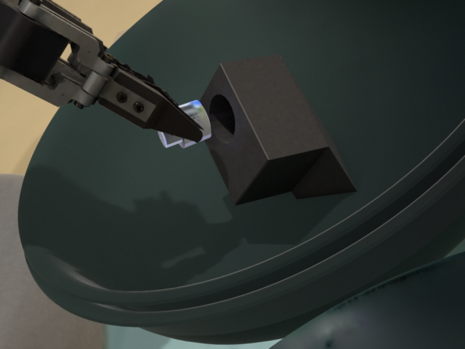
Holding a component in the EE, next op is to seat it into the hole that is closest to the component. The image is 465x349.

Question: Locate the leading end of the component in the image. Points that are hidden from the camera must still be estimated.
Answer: (204, 118)
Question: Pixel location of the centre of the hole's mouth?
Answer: (221, 118)
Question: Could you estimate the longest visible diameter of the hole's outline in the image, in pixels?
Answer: 49 px
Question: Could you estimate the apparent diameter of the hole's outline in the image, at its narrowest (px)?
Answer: 24 px
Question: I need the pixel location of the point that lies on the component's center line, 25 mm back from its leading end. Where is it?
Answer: (162, 133)
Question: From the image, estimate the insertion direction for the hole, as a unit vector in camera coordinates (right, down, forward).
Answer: [0.85, -0.20, 0.49]
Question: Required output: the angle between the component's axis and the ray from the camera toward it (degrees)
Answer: 76°
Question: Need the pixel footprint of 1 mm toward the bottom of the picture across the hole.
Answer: 1.8
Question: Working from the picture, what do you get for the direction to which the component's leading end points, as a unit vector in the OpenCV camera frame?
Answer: [0.90, -0.35, 0.25]
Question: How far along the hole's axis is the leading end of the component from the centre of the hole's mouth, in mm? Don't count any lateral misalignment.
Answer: 11.0 mm
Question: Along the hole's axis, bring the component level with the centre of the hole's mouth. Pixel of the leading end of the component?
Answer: (221, 115)
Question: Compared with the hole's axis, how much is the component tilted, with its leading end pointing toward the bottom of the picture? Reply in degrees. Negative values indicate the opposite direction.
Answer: -9
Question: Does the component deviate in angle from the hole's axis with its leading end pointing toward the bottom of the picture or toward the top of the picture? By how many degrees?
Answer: Up, 9°
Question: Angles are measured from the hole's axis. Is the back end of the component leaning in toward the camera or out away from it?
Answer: away
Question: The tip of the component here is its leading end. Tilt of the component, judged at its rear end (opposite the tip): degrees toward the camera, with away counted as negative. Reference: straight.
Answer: -14°
